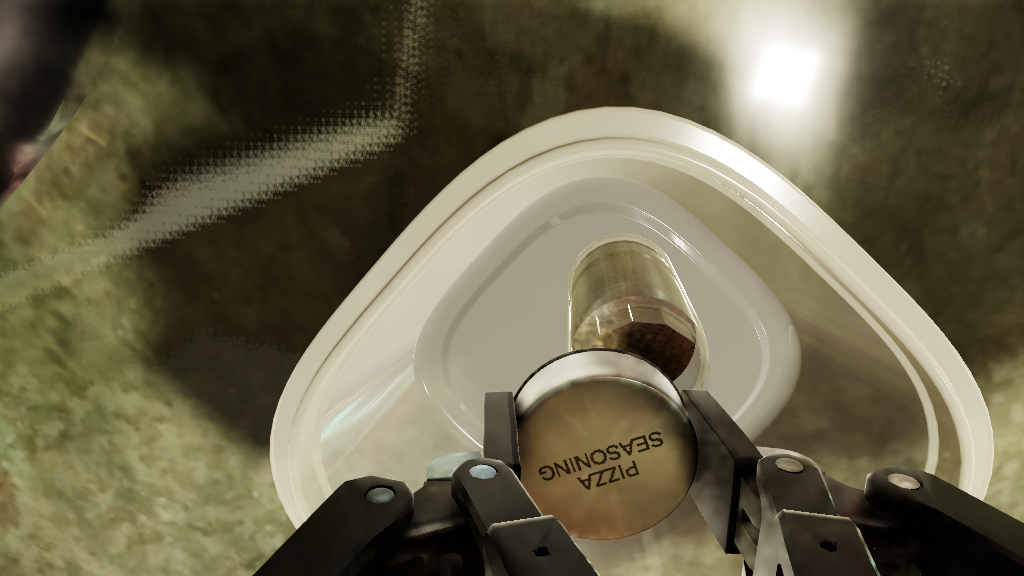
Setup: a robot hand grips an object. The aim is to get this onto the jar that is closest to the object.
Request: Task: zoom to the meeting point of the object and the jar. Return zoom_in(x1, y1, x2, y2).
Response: zoom_in(390, 110, 830, 550)
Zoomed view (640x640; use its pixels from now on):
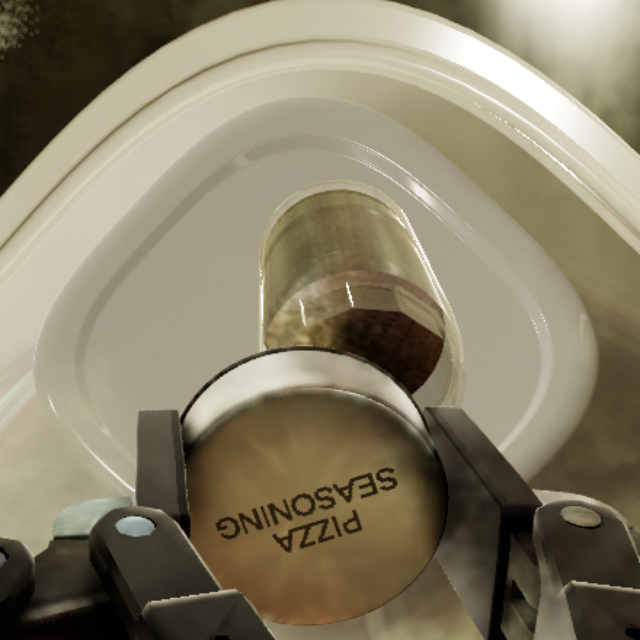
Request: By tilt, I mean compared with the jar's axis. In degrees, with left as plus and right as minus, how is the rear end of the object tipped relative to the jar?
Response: -5°
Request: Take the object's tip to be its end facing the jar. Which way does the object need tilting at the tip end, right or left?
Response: Right
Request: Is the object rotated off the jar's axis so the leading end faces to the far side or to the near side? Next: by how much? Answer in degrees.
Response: far side, 1 deg
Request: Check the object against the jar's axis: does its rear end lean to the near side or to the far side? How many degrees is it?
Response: near side, 1 deg
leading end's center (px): [300, 464]
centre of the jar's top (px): [365, 392]
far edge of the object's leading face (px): [316, 575]
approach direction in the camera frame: [0.09, -0.33, 0.94]
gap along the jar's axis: 22.5 mm
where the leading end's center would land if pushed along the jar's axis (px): [296, 403]
